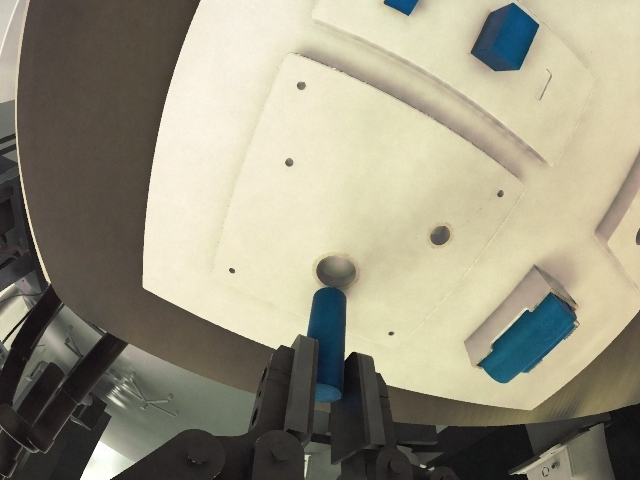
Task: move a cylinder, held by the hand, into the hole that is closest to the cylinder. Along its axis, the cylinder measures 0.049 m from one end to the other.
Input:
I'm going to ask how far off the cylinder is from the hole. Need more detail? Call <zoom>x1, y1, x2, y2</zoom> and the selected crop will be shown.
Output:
<zoom>220, 200, 420, 400</zoom>
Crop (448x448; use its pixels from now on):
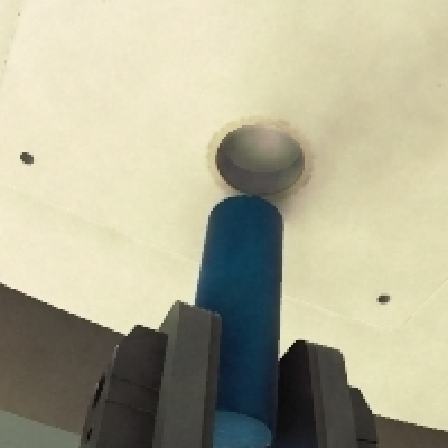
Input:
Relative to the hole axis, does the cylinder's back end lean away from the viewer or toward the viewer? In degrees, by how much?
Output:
1.7 degrees away
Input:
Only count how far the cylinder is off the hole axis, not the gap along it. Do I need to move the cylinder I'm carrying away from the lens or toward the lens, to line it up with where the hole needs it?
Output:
I need to move it toward the lens.
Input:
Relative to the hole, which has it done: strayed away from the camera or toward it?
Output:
away
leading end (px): (246, 222)
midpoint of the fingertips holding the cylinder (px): (234, 391)
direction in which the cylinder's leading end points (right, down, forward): [0.09, -0.51, 0.85]
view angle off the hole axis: 35.8 degrees
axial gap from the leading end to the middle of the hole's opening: 5.7 mm
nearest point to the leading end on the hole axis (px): (258, 178)
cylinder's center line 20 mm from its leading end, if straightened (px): (237, 293)
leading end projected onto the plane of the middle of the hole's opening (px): (248, 204)
